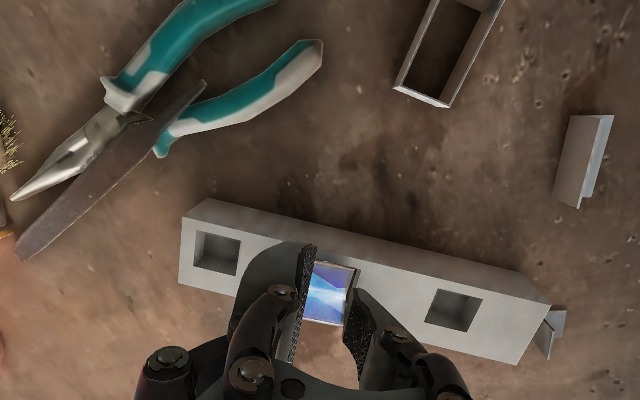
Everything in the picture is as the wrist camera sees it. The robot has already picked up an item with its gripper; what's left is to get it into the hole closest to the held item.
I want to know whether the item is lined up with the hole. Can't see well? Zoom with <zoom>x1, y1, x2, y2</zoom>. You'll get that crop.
<zoom>260, 210, 400, 350</zoom>
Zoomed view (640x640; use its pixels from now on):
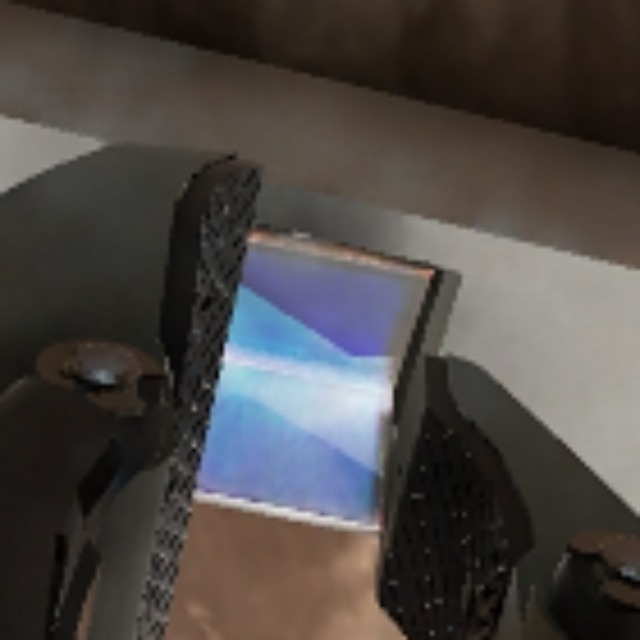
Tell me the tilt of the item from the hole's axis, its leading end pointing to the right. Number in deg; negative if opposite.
-1
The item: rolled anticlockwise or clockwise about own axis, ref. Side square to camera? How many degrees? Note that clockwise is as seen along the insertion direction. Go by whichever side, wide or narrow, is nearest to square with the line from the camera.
9° clockwise
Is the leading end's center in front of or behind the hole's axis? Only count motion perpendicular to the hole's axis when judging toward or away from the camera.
In front
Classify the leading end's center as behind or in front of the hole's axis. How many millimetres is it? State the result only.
7.5 mm in front
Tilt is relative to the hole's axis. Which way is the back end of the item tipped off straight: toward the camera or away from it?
The back end is tipped away from the camera.
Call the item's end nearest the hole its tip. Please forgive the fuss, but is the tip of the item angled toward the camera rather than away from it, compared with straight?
Yes
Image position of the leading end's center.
x=314, y=311
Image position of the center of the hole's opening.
x=338, y=329
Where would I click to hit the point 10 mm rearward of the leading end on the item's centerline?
x=309, y=380
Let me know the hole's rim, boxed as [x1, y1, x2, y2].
[218, 223, 464, 431]
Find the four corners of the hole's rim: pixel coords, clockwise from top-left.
x=258, y=223, x=464, y=273, x=414, y=431, x=218, y=384
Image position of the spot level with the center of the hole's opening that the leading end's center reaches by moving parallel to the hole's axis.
x=318, y=270
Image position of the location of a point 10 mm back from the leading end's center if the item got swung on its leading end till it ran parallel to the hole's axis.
x=308, y=367
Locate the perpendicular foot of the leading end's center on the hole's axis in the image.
x=334, y=373
